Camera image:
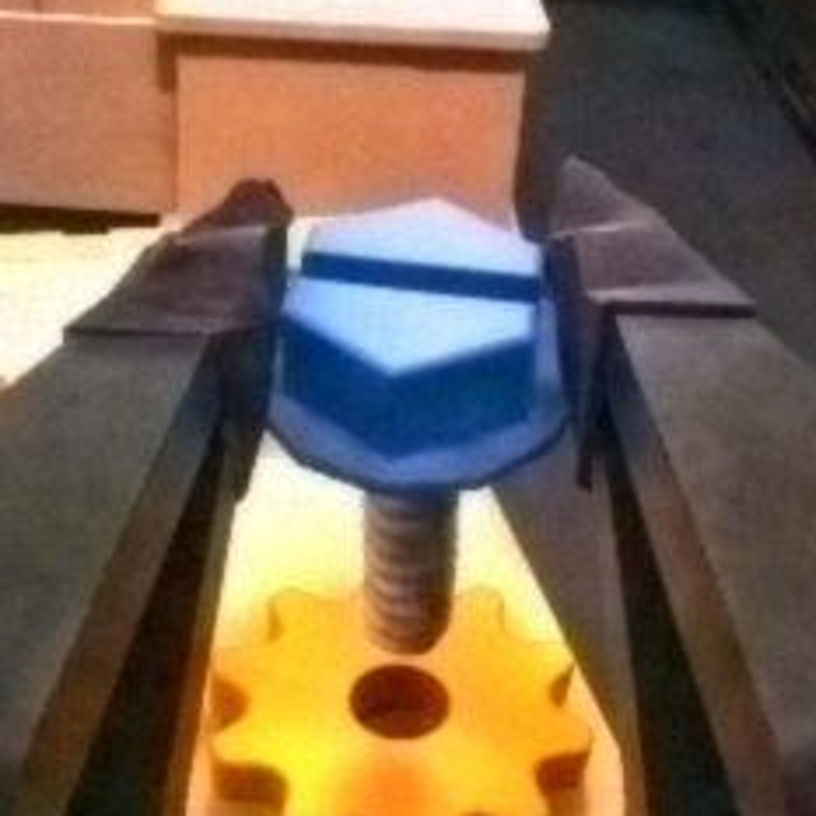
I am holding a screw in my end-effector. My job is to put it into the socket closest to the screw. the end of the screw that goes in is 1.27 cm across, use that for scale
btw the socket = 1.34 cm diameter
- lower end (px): (407, 622)
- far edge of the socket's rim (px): (404, 665)
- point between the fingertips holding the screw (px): (423, 193)
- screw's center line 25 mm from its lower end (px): (410, 500)
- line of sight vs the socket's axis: 38.8°
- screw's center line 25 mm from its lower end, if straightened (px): (425, 480)
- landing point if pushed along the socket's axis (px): (397, 700)

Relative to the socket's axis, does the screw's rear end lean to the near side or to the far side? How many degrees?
near side, 7.9°

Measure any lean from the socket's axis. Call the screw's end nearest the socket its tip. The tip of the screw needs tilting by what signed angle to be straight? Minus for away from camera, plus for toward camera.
+7.9°

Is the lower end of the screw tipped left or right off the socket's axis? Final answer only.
right

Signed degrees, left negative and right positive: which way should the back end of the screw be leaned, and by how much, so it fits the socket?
+3.1°
